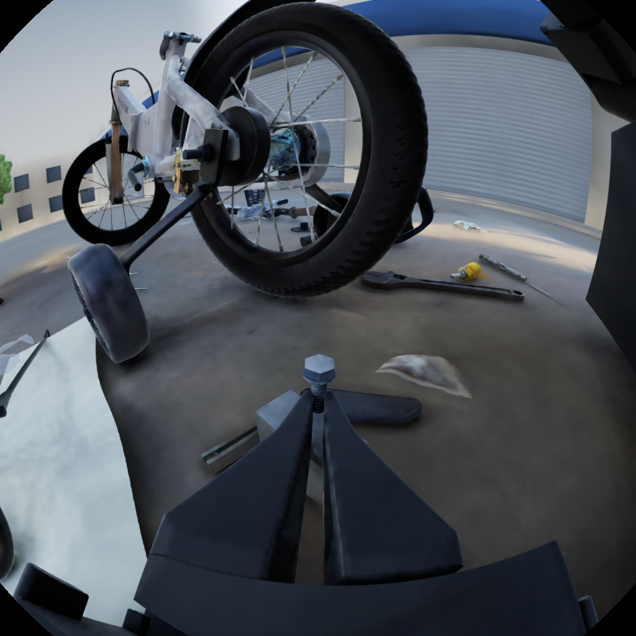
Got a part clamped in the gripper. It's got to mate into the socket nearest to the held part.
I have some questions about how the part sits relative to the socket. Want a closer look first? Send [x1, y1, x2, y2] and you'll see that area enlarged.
[240, 320, 390, 470]
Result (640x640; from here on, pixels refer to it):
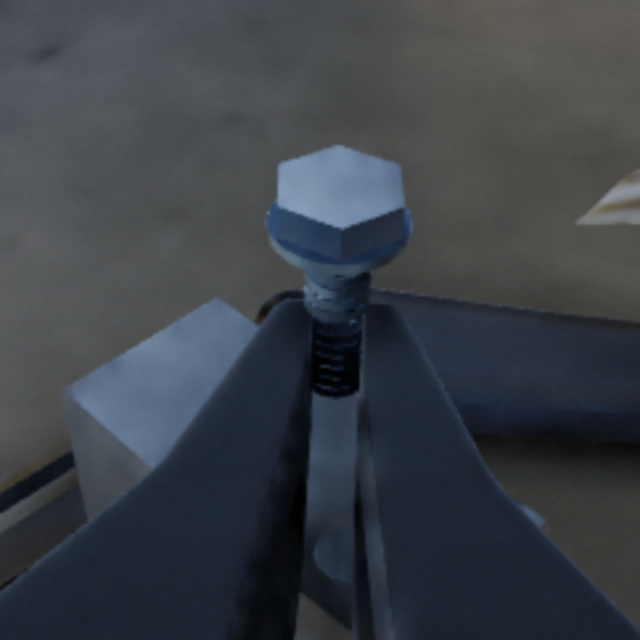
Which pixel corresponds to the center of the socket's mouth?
(349,553)
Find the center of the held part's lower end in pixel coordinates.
(335,375)
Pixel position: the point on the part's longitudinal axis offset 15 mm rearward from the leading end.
(338,248)
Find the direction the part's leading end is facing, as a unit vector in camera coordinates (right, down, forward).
[-0.02, 0.89, 0.45]
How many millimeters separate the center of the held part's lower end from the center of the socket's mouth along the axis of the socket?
16.6 mm
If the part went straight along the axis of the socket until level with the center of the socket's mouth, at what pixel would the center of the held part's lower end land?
(334,489)
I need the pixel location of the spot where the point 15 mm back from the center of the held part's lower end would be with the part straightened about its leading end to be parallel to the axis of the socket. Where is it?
(335,250)
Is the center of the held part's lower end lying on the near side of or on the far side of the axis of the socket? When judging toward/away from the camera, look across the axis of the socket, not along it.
far side
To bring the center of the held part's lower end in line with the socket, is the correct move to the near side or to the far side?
near side
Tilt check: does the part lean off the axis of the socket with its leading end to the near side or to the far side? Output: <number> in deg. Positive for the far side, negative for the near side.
-1
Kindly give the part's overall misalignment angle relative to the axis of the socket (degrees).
1
